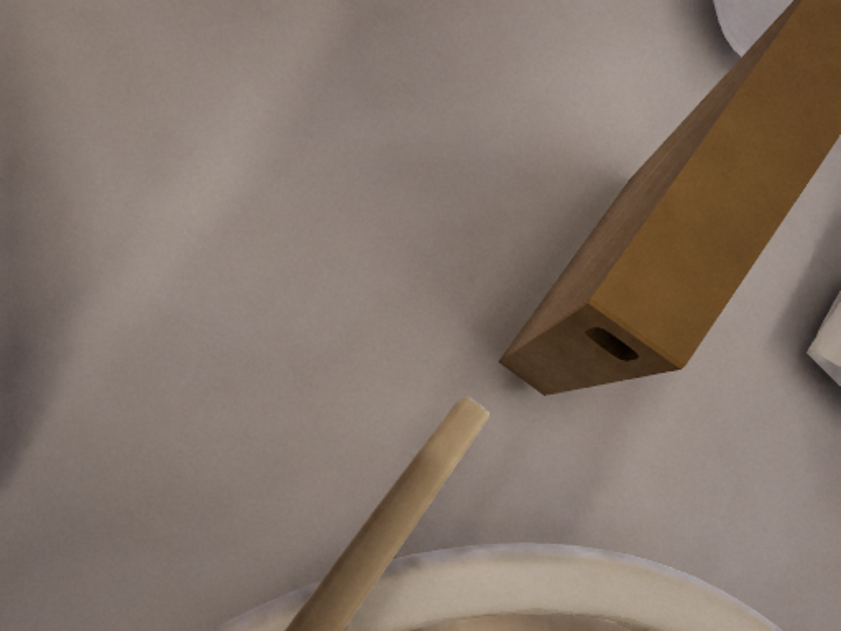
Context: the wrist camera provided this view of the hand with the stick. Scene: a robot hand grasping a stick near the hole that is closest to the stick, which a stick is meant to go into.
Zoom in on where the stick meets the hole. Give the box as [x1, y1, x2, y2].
[240, 90, 750, 600]
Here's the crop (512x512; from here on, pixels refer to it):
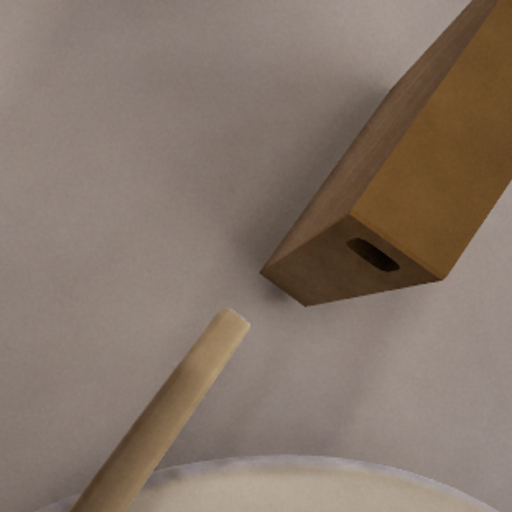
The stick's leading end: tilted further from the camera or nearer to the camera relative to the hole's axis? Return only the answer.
Further
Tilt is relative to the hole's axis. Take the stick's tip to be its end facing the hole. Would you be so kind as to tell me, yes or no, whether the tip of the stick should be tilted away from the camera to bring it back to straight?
No
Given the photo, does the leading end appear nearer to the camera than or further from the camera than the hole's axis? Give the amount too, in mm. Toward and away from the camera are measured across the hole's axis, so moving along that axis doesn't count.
Nearer, 11.3 mm
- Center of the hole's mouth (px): [372, 255]
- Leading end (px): [235, 317]
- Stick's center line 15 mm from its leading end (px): [148, 437]
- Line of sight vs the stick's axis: 77°
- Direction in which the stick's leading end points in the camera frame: [0.59, -0.76, 0.28]
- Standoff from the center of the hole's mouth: 17.0 mm
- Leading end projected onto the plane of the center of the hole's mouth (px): [325, 191]
